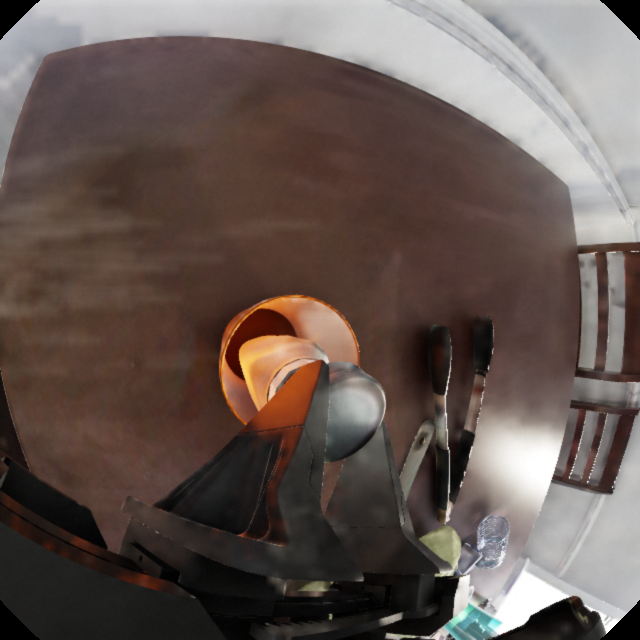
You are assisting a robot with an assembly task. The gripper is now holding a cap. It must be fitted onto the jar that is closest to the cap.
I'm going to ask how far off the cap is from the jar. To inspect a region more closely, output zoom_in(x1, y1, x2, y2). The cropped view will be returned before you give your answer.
zoom_in(230, 330, 390, 490)
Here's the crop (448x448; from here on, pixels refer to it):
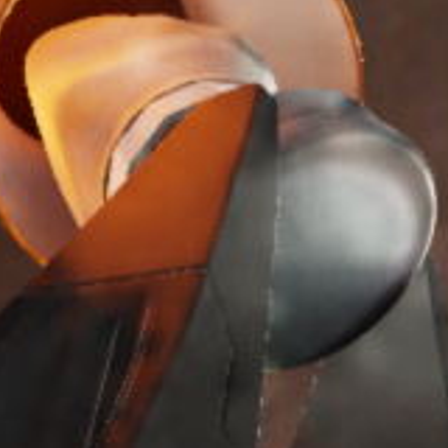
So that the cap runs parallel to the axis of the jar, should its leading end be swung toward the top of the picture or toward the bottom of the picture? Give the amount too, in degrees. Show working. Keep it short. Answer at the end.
Leading end at (276, 215)
10 mm back along its center line: (310, 249)
If it were straight, that would be at (307, 238)
The difference has a component of 13.0 px toward the bottom of the picture
At about 6.44 px/mm, that's 13.0 / 6.44 = 2.0 mm
Its rear end leans asin(2.0 / 10) = 12° that way, so its leading end points toward the top of the picture
Answer: Down, 12 deg
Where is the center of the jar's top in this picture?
(228, 200)
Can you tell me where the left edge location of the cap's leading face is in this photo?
(144, 239)
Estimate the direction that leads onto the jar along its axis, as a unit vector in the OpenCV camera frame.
[-0.40, -0.07, 0.91]
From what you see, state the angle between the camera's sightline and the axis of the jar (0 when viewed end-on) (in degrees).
29 deg
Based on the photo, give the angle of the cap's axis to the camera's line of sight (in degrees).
43 deg
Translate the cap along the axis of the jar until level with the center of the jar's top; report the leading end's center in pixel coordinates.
(249, 194)
